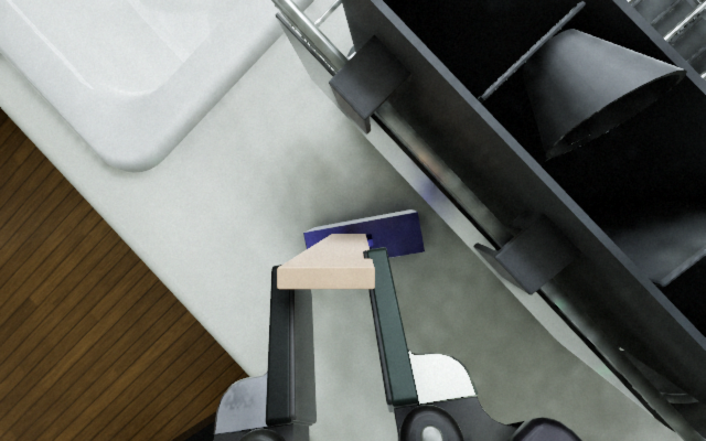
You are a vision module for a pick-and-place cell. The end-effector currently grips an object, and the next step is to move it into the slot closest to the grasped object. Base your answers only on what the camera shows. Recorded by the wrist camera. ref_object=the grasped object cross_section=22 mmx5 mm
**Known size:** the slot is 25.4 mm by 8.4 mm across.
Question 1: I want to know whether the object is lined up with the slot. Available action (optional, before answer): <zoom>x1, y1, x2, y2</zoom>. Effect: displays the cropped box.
<zoom>290, 180, 410, 300</zoom>
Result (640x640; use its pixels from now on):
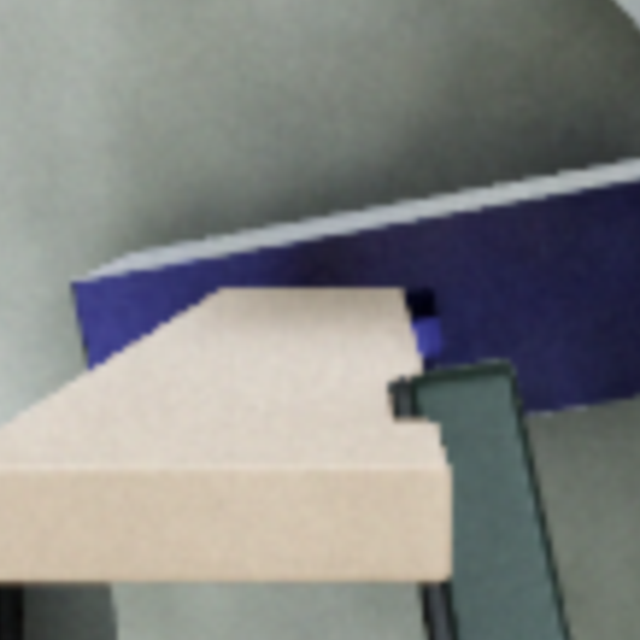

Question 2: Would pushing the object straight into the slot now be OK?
No. Tilt the object's tail end 3° left and 3° toward the bottom of the picture, pivoting on its leading end. Roll it 10° counterclockwise, as seen from its tail end. Move the object 2.8 mm right and 4.8 mm toward the bottom of the picture. Then push it straight in.

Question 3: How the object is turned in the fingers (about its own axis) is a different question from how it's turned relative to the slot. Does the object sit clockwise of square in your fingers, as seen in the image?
Yes

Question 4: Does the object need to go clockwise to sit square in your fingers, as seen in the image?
No

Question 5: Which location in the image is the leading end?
(311, 308)

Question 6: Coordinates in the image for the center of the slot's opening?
(339, 337)

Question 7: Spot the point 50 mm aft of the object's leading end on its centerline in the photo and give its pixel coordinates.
(290, 345)

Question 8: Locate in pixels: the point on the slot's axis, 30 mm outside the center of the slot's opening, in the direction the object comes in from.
(316, 377)

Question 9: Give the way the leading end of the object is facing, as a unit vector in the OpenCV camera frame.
[0.02, -0.01, 1.00]

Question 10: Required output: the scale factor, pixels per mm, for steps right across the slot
7.9

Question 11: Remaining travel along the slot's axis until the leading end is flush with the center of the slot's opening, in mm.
Can't tell exactly when looking along the axis: probably 2 to 24 mm. A look from the side would help.

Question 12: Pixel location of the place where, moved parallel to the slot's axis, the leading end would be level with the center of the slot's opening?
(317, 300)

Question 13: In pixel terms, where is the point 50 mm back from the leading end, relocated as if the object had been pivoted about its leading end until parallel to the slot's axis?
(257, 377)
